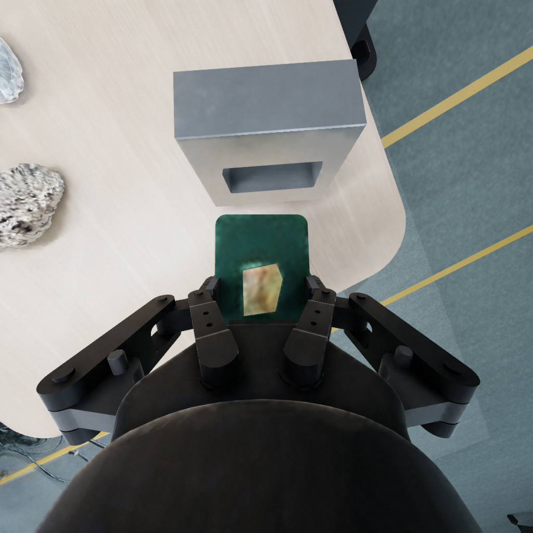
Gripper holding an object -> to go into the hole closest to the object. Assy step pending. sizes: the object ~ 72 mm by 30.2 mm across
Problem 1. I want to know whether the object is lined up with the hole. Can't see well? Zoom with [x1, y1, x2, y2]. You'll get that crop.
[160, 110, 380, 330]
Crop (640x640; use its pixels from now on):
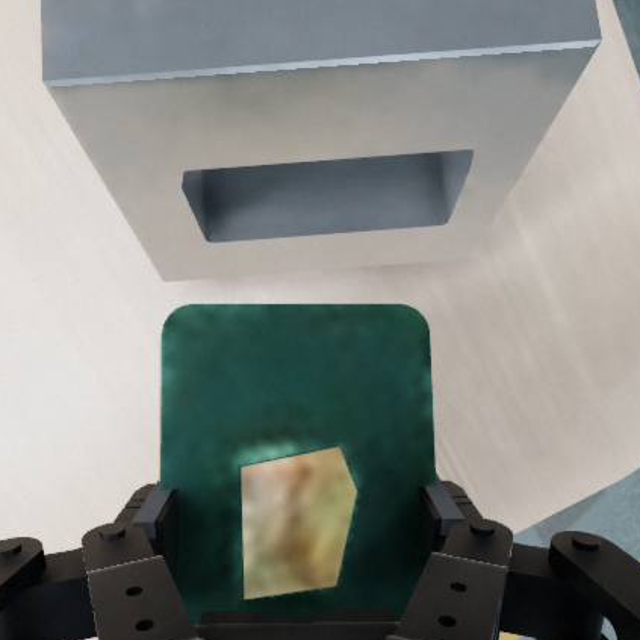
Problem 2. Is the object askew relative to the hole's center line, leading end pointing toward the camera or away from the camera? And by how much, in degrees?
0 degrees
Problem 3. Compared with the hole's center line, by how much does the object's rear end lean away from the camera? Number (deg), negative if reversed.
0
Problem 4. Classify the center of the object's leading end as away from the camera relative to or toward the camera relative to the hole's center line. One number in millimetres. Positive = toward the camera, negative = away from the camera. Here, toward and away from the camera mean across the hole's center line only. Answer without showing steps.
-5.2
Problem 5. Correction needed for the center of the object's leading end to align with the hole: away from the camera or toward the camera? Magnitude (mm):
toward, 5.2 mm
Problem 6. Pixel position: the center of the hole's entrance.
(326, 201)
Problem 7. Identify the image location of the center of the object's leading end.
(295, 319)
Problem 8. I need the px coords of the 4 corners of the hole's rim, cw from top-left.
(176, 171), (480, 148), (446, 225), (203, 243)
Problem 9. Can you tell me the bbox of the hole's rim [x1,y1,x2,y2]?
[176, 148, 480, 243]
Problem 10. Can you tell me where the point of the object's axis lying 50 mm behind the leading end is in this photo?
(297, 495)
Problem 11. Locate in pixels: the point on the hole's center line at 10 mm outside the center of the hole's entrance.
(329, 234)
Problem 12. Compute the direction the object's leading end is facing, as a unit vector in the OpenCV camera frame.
[-0.02, -0.99, 0.13]
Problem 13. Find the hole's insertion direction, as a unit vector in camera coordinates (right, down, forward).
[-0.08, -0.99, 0.13]
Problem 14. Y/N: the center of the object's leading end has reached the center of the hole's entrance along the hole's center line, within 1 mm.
no
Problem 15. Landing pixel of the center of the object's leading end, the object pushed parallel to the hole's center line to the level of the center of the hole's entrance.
(286, 215)
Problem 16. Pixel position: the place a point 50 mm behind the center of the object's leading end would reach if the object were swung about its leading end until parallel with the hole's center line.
(309, 494)
